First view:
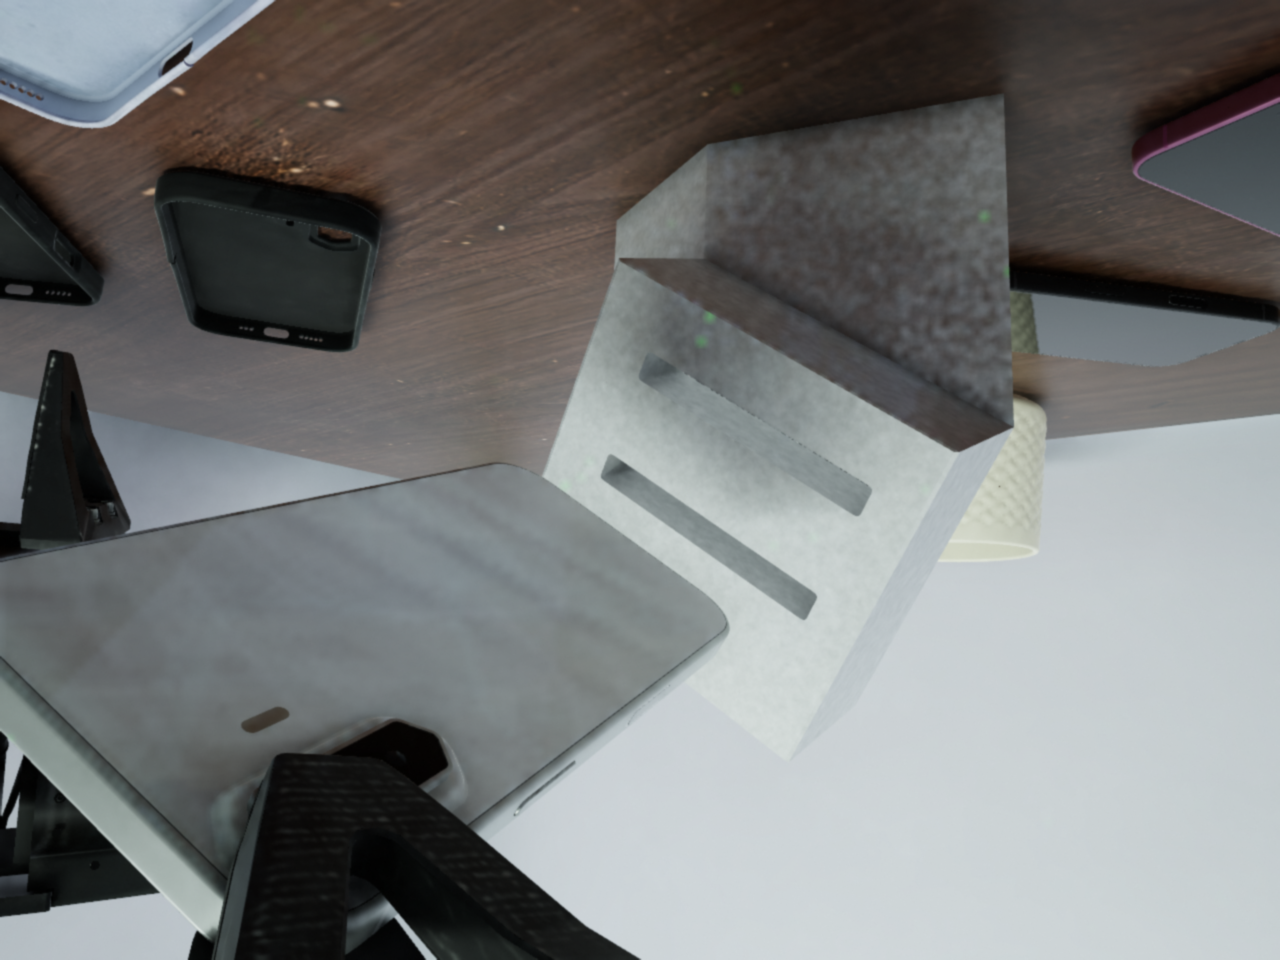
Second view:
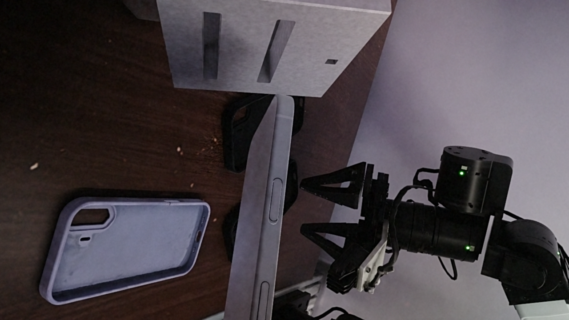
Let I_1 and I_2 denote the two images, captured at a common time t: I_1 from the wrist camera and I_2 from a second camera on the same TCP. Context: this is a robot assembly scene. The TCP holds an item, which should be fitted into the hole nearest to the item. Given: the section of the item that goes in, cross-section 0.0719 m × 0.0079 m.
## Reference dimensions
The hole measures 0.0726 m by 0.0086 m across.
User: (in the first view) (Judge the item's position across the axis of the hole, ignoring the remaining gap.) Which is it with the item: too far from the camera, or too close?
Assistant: Too far from the camera, 2.5 mm.
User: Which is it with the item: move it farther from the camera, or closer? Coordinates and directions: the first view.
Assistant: Move it closer to the camera, 2.5 mm.
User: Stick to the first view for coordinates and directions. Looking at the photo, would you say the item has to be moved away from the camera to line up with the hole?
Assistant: No
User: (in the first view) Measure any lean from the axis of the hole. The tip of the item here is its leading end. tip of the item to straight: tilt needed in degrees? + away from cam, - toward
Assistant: -12°
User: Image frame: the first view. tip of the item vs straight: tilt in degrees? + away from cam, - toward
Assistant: +12°
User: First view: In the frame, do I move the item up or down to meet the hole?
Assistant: down
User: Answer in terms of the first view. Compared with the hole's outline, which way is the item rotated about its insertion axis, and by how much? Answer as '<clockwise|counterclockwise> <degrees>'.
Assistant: clockwise 4
